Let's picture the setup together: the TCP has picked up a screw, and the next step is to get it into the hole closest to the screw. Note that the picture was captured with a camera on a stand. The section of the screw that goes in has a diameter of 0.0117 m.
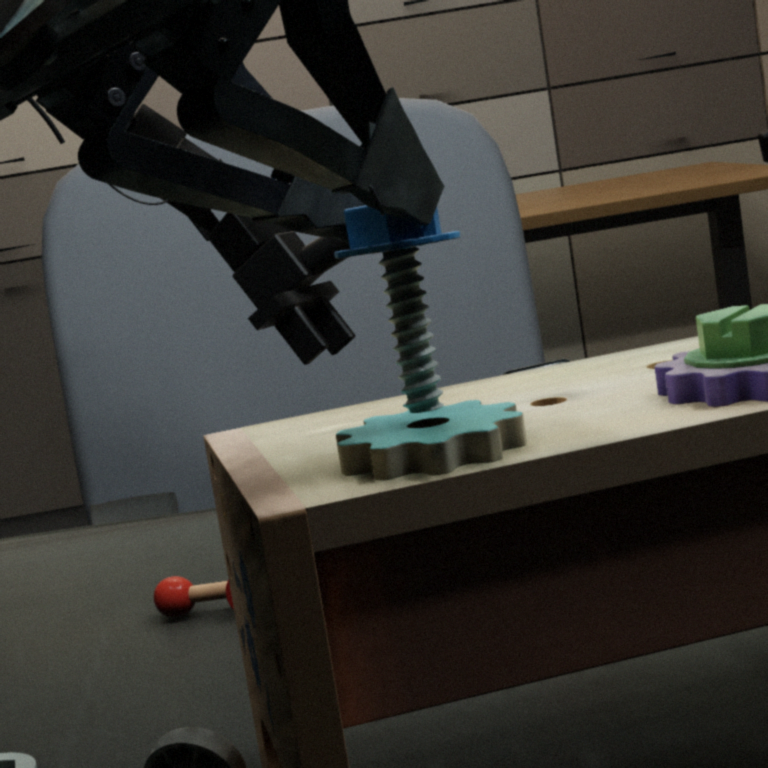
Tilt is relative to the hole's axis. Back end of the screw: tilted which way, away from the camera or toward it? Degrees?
Away from the camera, 4°
